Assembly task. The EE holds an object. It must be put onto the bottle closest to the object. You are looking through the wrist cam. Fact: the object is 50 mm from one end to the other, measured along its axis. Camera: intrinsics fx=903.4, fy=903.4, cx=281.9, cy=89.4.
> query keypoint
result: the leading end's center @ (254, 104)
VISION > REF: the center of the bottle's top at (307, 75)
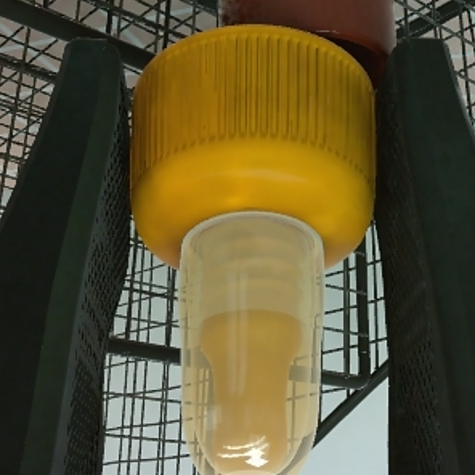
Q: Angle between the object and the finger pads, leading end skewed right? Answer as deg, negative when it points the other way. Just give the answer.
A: 0

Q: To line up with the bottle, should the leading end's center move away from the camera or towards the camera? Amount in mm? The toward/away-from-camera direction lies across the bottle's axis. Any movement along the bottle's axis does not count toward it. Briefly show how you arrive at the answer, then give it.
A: Leading end at (254, 104), bottle at (307, 75)
Gap along the axis ≈ 4.3 mm
Pushed straight on, it lands at (254, 76)
Its miss has a component of 1.3 px away from the camera
Scale that way ≈ 3.4 px/mm
Offset = 1.3 / 3.4 = 0.4 mm
So: 0.4 mm towards

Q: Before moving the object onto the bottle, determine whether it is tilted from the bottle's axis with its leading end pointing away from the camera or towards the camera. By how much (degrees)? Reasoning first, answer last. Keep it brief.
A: If it were straight, the object would be seen about 64° from end-on
It's seen about 52° from end-on
Its tail end leans 64 - 52 = 12° towards the camera, so its leading end points away from the camera
So: 12 degrees away

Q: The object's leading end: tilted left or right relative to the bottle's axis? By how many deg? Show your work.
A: Leading end at (254, 104)
30 mm back along its center line: (254, 311)
If it were straight, that would be at (252, 329)
The difference has a component of 3.7 px right
At about 8.54 px/mm, that's 3.7 / 8.54 = 0.4 mm
Its tail end leans asin(0.4 / 30) = 1° that way, so its leading end points left
So: 1 degree left

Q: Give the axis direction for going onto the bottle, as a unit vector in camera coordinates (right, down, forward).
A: [-0.01, -0.89, 0.45]

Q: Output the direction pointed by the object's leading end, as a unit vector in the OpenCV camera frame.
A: [-0.02, -0.77, 0.63]

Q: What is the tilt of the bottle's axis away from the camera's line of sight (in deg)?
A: 62

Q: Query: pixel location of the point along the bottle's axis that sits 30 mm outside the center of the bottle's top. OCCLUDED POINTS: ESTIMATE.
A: (311, 292)

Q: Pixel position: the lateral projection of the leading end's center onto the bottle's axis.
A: (308, 103)
